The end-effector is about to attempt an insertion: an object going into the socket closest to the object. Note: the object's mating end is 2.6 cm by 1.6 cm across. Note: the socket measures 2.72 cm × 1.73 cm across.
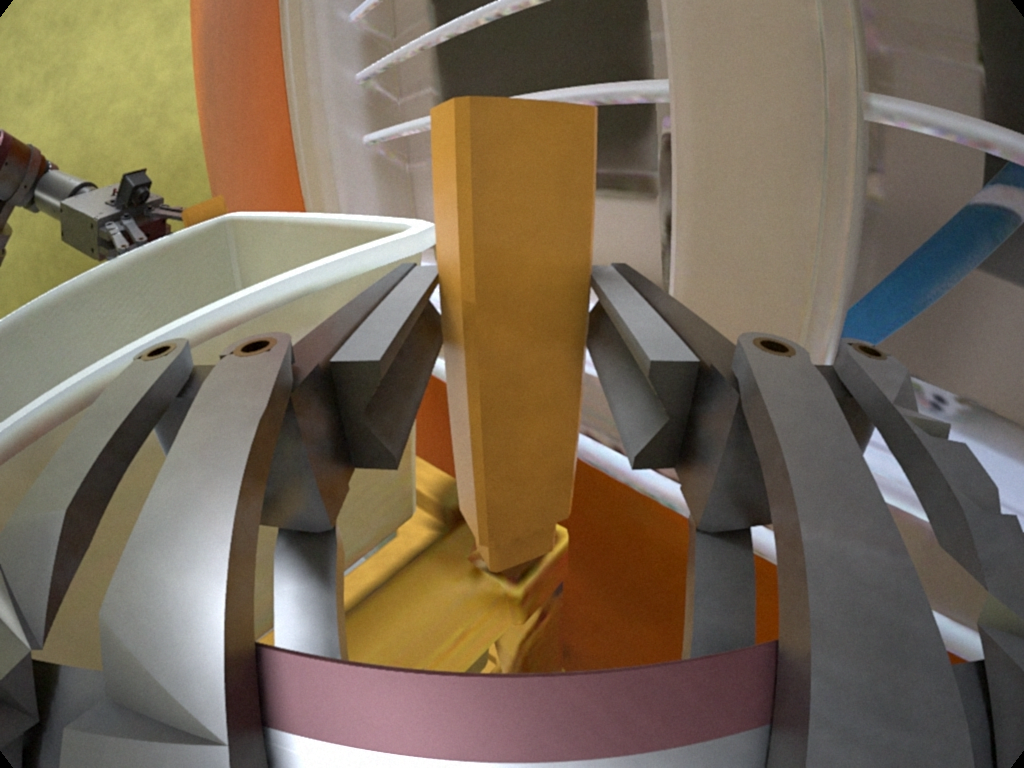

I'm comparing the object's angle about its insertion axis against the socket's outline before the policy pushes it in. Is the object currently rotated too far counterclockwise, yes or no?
No.

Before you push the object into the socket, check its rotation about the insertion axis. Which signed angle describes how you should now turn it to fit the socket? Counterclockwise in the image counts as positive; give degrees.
+24.7°

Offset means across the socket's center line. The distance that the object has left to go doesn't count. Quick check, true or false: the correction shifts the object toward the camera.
False

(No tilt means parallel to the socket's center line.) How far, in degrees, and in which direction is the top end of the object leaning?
4.6° to the right

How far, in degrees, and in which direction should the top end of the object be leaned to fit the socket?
4.6° to the left

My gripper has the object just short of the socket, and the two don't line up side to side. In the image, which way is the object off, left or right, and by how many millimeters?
Left, 1.0 mm

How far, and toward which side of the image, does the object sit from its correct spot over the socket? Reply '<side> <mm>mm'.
left 1.0mm

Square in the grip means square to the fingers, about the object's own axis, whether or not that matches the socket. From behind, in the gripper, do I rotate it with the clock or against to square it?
with

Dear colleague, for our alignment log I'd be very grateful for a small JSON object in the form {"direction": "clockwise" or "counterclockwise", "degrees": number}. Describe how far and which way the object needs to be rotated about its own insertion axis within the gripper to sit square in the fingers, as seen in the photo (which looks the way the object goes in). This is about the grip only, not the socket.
{"direction": "clockwise", "degrees": 25.6}
